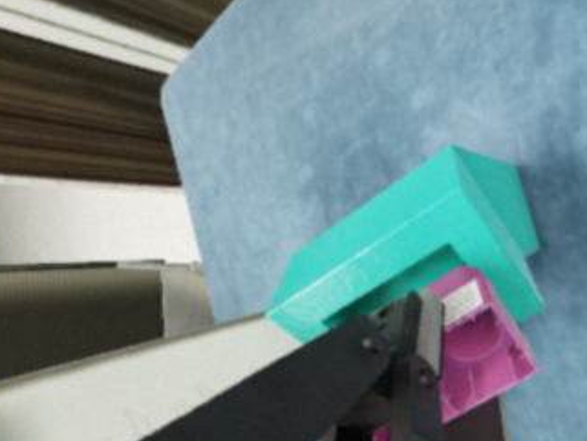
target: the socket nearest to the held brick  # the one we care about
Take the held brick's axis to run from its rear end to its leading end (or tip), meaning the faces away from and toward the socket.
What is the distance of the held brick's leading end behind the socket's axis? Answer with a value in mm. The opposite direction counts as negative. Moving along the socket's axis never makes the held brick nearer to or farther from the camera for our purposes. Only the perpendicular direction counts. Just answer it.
1
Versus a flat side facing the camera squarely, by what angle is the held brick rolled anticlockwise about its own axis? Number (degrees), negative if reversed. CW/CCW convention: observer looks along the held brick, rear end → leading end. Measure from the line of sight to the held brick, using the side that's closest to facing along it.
31
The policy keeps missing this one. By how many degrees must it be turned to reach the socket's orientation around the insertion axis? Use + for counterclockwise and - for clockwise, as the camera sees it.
2°
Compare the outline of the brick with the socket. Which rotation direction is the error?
Clockwise
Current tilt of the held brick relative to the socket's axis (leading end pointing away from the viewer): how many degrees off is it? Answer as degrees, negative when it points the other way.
10
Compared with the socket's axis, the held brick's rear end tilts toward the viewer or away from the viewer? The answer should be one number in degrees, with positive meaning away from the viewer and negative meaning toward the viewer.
-10
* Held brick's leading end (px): (428, 322)
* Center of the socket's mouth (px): (406, 310)
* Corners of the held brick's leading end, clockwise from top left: (347, 335), (473, 257), (509, 309), (389, 379)
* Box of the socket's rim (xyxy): [320, 242, 493, 364]
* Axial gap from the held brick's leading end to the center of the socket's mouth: 6 mm
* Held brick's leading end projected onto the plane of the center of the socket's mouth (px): (428, 312)
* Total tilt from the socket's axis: 10 degrees
